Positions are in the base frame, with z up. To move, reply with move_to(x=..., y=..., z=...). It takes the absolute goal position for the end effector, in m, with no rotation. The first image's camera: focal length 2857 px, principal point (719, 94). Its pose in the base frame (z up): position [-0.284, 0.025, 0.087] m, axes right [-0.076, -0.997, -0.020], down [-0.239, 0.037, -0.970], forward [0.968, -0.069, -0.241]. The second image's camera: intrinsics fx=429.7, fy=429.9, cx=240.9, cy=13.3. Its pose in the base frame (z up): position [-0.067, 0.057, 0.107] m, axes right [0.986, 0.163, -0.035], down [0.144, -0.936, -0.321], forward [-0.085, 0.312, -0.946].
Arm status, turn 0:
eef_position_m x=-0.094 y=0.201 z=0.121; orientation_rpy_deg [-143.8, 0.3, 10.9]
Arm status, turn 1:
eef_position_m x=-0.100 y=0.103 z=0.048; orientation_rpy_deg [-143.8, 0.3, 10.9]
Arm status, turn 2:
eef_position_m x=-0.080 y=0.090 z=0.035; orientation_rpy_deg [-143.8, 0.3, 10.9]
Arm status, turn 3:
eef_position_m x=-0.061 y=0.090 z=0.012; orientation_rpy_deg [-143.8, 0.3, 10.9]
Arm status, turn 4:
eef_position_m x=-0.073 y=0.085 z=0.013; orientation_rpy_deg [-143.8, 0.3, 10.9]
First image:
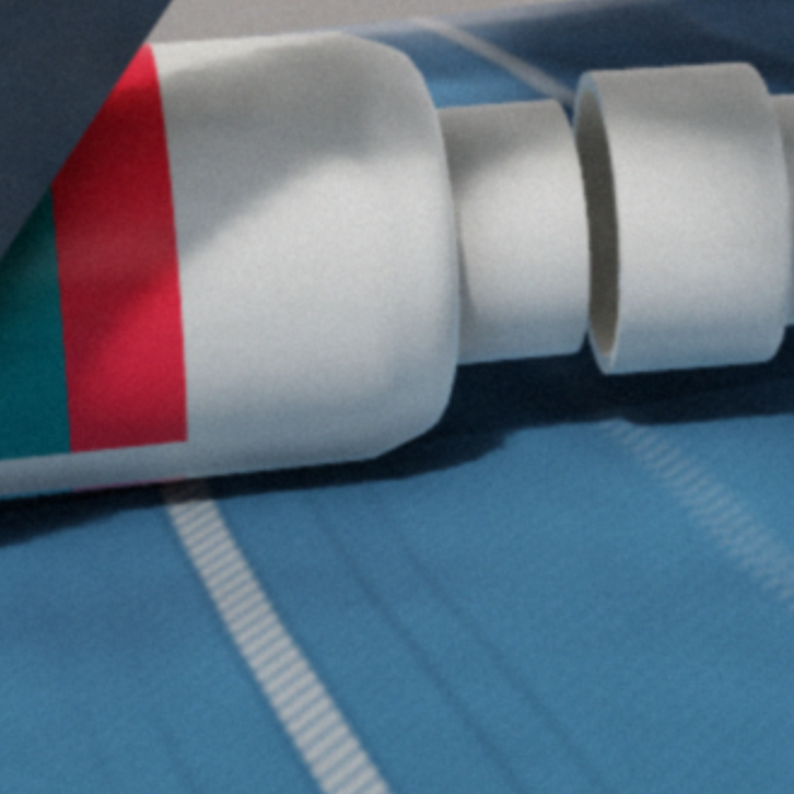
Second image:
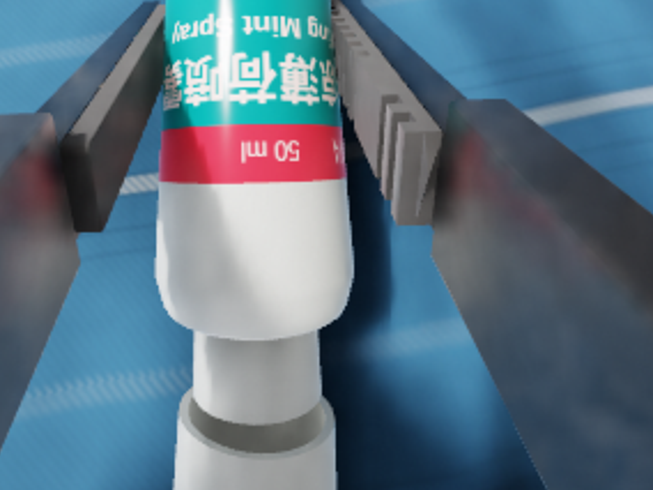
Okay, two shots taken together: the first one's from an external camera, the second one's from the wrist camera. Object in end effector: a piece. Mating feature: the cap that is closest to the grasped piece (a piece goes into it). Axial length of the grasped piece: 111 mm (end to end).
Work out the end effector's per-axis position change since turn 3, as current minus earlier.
x=-0.012 y=-0.005 z=0.001
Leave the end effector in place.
move_to(x=-0.073, y=0.085, z=0.013)
